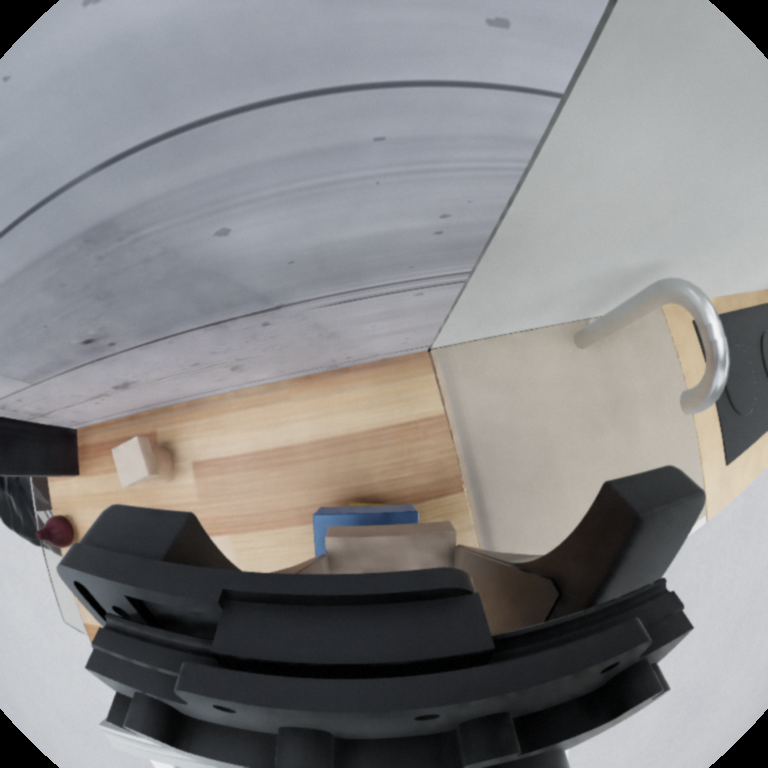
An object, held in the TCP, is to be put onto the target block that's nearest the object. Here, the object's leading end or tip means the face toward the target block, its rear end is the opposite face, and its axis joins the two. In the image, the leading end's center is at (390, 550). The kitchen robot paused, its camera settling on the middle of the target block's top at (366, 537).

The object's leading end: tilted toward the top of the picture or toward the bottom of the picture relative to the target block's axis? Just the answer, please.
Up

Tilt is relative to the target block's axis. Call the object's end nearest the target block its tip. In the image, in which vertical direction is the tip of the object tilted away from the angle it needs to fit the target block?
Up

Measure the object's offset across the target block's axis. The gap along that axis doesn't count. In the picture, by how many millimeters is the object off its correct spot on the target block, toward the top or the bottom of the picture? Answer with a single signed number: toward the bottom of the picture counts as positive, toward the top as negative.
+1.3 mm

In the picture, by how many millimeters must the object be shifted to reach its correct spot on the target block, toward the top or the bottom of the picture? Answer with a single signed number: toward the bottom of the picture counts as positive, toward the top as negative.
-1.3 mm

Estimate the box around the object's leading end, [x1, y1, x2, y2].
[327, 520, 450, 575]

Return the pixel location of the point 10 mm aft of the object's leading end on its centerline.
(391, 559)

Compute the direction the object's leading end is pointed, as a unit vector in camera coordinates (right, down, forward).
[-0.04, 0.04, 1.00]

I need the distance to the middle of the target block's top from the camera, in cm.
19.5 cm

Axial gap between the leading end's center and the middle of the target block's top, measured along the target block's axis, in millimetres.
Can't tell exactly when looking along the axis: probably 4 to 24 mm. A side view would settle it.

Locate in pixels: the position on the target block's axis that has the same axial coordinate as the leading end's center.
(365, 548)

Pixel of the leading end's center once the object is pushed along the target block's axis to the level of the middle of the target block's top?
(388, 540)
